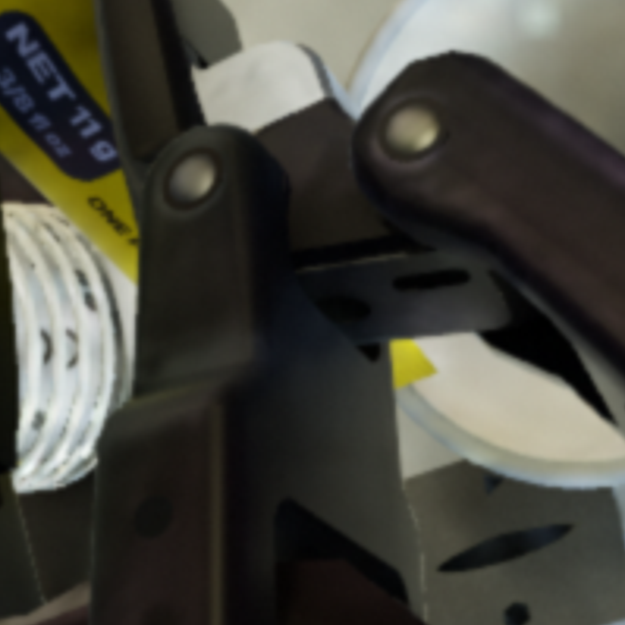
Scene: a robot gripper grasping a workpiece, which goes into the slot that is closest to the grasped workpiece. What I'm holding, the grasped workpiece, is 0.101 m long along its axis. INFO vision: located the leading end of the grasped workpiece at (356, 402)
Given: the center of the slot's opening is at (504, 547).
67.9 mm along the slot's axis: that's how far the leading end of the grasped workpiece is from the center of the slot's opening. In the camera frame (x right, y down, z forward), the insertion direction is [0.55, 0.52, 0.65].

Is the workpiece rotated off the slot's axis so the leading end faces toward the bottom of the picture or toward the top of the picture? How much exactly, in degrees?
down, 4°
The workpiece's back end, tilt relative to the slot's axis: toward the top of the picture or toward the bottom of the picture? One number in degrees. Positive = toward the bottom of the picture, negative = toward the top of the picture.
-4
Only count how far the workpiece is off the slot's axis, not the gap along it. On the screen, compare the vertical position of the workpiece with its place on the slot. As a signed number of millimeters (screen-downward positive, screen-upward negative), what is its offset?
-3 mm
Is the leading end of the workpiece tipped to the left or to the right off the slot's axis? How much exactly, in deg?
right, 1°
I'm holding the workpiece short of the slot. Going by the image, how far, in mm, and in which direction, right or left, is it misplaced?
3 mm, left
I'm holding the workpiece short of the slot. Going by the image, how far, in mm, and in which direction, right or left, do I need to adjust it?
3 mm, right
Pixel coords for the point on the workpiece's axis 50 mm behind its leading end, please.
(194, 222)
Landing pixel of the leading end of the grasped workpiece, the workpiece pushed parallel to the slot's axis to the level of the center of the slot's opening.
(490, 540)
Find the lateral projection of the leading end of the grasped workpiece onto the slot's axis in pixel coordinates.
(372, 411)
